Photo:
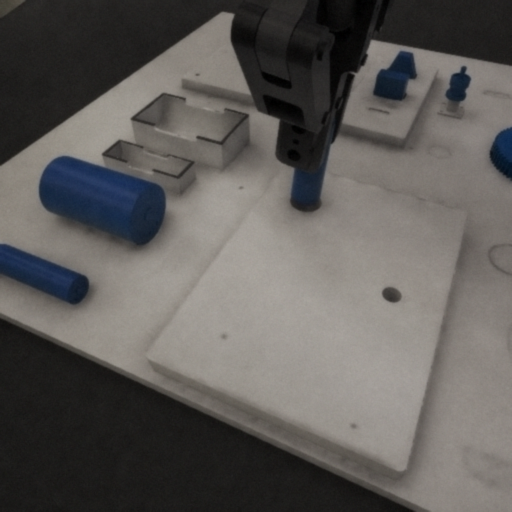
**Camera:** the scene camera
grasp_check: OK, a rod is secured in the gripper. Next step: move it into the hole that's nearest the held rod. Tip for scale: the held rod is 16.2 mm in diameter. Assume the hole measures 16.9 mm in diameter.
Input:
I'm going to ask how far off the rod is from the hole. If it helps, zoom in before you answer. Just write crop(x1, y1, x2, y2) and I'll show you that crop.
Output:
crop(250, 160, 350, 260)
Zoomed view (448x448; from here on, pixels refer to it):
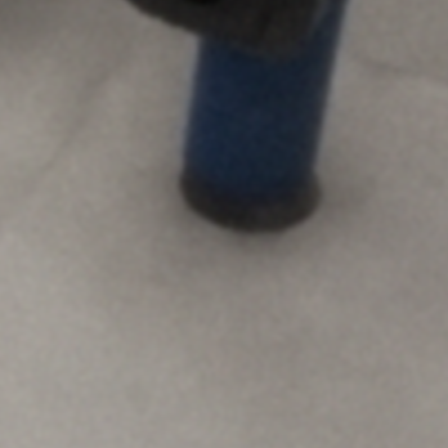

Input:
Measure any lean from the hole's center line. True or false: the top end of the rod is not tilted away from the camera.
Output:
True
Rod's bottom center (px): (248, 158)
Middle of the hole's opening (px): (250, 185)
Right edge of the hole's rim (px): (322, 192)
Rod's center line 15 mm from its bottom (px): (263, 70)
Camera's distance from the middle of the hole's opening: 27.1 cm
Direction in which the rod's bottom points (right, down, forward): [-0.03, 0.57, 0.82]
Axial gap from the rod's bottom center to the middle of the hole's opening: 3.9 mm
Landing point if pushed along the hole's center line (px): (245, 183)
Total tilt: 9°
